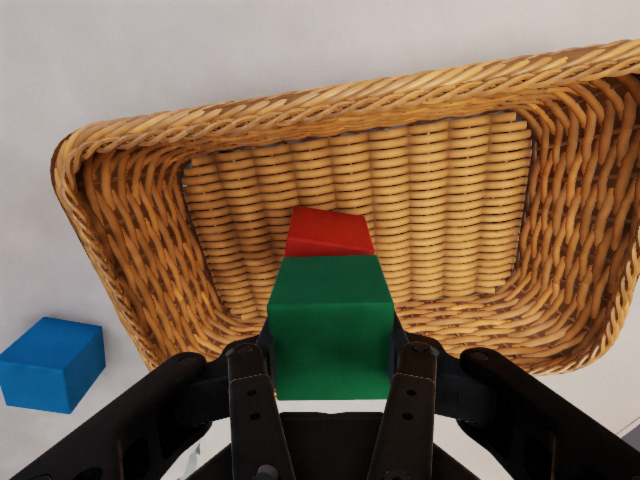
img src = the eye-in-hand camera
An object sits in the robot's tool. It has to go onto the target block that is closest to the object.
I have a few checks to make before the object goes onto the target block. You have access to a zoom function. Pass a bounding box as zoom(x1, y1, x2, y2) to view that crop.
zoom(180, 180, 410, 410)
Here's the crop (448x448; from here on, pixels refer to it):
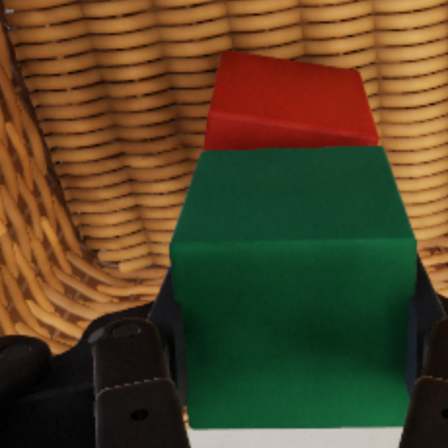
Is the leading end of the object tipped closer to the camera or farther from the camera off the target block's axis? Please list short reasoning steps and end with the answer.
If it were straight, the object would be seen about 37° from end-on
It's seen about 30° from end-on
Its tail end leans 37 - 30 = 7° closer to the camera, so its leading end points farther from the camera
Answer: farther
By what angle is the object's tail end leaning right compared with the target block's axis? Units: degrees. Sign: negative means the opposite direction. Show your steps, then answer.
Leading end at (294, 225)
30 mm back along its center line: (294, 287)
If it were straight, that would be at (297, 299)
The difference has a component of 2.4 px left
At about 4.14 px/mm, that's 2.4 / 4.14 = 0.6 mm
Its tail end leans asin(0.6 / 30) = 1° that way, so its leading end points right
Answer: -1
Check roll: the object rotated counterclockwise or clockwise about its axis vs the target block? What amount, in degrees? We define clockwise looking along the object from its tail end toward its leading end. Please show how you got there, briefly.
Across its leading end, its midline runs from (206, 227) to (382, 222)
Matched to the target block, that would run from (207, 211) to (380, 238)
So it's rolled about 12° counterclockwise
Answer: counterclockwise, 12 degrees
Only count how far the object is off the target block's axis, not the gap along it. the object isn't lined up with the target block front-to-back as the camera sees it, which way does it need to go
forward, toward the camera
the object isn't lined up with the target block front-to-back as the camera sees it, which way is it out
back, away from the camera
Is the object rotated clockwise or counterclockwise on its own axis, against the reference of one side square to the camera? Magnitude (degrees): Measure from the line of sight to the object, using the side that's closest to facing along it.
counterclockwise, 1 degree
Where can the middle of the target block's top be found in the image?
(280, 196)
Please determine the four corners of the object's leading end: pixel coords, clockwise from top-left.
(199, 148), (384, 143), (381, 295), (213, 298)
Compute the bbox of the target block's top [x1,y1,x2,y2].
[189, 111, 381, 271]
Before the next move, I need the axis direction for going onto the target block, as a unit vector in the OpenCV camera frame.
[0.00, -0.45, 0.89]
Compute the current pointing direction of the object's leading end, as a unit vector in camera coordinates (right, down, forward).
[0.03, -0.34, 0.94]
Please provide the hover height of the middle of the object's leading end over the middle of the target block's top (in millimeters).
11.0 mm
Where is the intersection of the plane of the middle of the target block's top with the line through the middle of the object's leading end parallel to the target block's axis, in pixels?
(293, 202)
